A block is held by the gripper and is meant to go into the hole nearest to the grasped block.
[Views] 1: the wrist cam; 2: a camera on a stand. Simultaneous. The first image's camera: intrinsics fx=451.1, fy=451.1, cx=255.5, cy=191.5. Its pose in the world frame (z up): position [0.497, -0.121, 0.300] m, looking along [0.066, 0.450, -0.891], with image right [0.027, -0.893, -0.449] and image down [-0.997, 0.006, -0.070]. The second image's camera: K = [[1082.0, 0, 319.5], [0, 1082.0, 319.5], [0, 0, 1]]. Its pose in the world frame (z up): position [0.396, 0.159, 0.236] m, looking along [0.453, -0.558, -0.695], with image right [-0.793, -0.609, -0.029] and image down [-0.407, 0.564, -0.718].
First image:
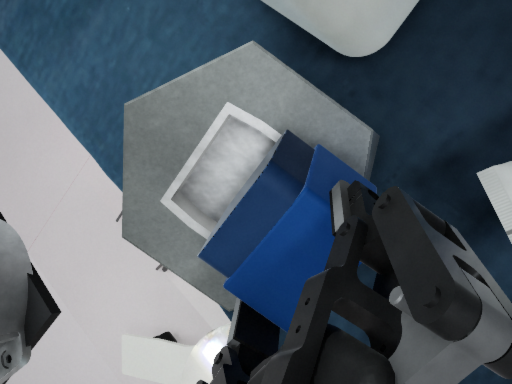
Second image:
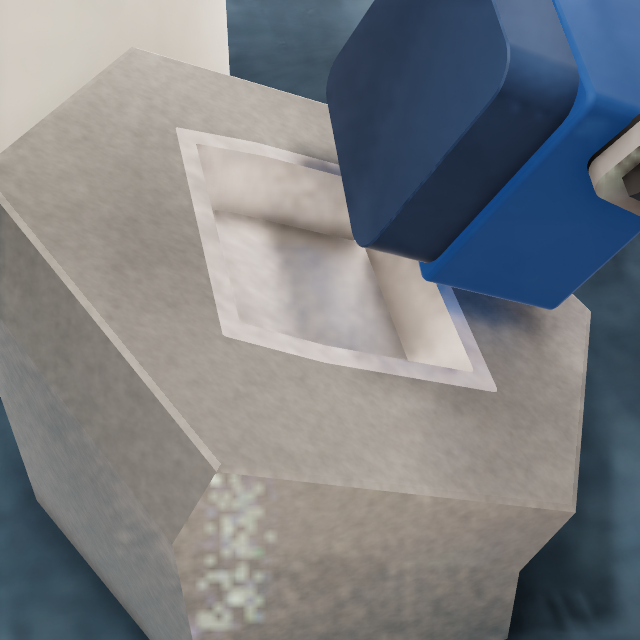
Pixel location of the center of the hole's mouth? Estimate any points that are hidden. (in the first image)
(239, 187)
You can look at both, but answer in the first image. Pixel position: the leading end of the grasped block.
(297, 197)
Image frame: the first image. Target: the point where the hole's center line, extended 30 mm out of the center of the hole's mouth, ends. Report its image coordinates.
(231, 201)
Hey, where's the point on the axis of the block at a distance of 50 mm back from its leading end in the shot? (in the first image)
(284, 242)
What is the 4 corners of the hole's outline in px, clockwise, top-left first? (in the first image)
(231, 110), (315, 171), (247, 258), (168, 202)
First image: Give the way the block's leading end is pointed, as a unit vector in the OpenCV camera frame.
[0.21, -0.40, 0.89]
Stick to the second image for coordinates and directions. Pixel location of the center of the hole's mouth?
(329, 250)
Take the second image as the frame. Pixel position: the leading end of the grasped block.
(432, 191)
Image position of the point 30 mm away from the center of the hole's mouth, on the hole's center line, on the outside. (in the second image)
(388, 150)
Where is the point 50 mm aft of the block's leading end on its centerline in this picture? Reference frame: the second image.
(554, 48)
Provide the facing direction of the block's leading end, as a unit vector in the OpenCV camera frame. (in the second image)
[-0.47, 0.55, 0.69]
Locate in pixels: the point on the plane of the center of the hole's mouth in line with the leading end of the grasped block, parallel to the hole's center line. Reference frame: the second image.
(410, 227)
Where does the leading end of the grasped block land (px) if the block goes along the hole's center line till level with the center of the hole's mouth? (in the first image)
(298, 192)
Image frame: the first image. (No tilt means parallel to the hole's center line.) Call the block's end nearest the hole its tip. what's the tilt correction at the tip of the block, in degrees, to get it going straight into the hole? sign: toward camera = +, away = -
-10°
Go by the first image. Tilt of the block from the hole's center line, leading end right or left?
Right
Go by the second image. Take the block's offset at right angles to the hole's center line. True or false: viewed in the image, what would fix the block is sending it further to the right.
False
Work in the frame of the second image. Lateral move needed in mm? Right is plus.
-14 mm
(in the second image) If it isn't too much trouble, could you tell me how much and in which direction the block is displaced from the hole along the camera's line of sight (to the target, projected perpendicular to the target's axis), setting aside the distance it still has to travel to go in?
31 mm away from the camera
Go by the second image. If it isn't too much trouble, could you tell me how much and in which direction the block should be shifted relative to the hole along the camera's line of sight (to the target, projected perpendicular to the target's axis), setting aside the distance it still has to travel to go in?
31 mm toward the camera
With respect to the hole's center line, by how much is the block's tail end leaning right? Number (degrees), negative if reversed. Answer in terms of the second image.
6
